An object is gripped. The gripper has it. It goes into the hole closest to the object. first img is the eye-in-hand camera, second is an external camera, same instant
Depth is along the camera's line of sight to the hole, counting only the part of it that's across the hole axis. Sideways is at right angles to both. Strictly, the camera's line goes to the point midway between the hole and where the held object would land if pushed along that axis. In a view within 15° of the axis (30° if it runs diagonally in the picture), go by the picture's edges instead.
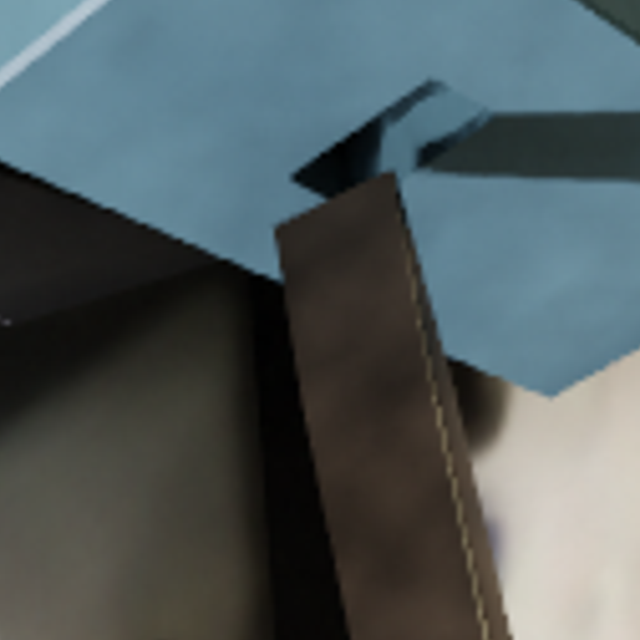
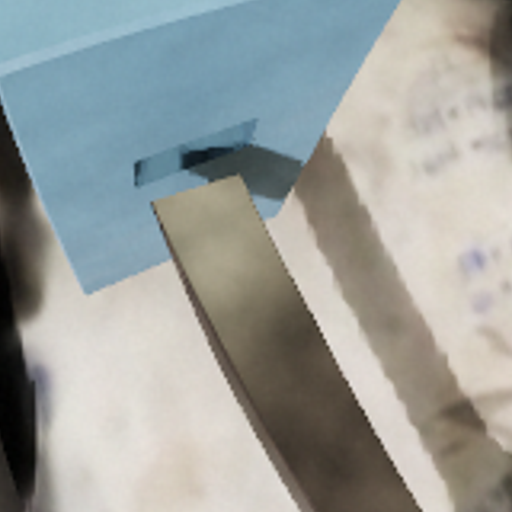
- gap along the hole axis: 5.3 mm
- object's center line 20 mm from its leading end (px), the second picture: (285, 377)
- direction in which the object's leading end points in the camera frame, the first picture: [-0.20, -0.89, 0.40]
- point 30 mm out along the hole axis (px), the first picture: (479, 506)
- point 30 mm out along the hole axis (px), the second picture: (321, 410)
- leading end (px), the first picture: (333, 199)
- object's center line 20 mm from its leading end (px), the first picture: (388, 445)
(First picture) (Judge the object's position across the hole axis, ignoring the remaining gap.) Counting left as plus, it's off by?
5.0 mm
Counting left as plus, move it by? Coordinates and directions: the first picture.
-5.0 mm
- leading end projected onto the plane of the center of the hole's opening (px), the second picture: (176, 141)
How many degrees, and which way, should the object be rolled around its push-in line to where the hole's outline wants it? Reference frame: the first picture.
12° counterclockwise.
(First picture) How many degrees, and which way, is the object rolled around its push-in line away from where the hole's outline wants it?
12° clockwise.
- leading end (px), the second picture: (196, 188)
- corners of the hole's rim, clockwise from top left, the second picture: (133, 162), (259, 116), (249, 146), (134, 188)
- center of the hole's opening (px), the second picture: (195, 153)
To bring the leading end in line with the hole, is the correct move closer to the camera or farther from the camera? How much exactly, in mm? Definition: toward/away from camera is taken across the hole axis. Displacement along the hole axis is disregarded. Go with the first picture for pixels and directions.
3.1 mm farther
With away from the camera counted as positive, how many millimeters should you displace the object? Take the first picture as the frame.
3.1 mm
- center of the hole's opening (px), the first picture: (392, 147)
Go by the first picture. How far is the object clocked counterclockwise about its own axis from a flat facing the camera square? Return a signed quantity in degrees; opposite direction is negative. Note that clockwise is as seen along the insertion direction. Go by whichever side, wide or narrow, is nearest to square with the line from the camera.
23
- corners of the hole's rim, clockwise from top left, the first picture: (285, 178), (432, 76), (499, 116), (354, 212)
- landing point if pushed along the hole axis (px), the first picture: (319, 139)
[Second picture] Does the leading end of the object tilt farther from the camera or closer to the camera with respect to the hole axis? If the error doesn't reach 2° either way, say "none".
none
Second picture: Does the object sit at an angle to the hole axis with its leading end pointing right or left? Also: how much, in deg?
1° right
